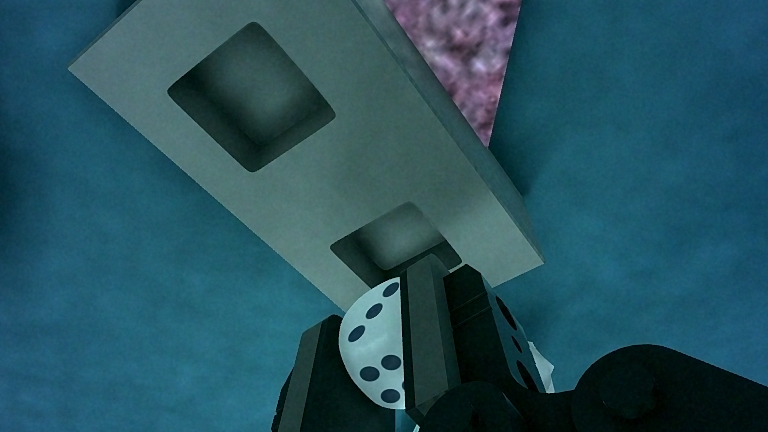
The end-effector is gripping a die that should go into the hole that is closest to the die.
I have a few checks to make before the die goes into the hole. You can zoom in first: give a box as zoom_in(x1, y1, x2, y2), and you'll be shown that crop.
zoom_in(260, 92, 600, 432)
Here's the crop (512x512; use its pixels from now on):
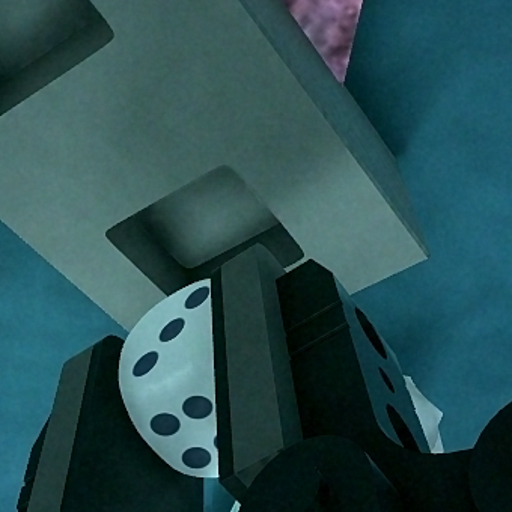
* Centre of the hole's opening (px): (206, 244)
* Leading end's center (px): (209, 333)
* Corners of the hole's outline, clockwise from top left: (100, 232), (227, 160), (309, 256), (188, 316)
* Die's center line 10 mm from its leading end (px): (212, 380)
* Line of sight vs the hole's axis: 43°
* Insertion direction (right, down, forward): [-0.01, -0.62, 0.78]
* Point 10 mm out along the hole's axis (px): (208, 291)
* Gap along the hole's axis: 18.4 mm
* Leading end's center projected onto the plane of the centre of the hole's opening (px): (204, 243)
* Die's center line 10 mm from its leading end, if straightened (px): (211, 392)
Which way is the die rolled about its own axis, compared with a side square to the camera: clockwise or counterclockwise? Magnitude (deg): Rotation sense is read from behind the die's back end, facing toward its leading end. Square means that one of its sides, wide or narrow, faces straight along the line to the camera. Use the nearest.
31° counterclockwise
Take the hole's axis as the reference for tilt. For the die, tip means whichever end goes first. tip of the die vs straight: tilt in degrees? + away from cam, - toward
+12°
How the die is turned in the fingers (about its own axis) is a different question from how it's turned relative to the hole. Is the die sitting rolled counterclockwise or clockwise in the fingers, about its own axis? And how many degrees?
1° clockwise
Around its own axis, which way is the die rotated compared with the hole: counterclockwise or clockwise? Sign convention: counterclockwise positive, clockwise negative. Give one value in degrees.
-1
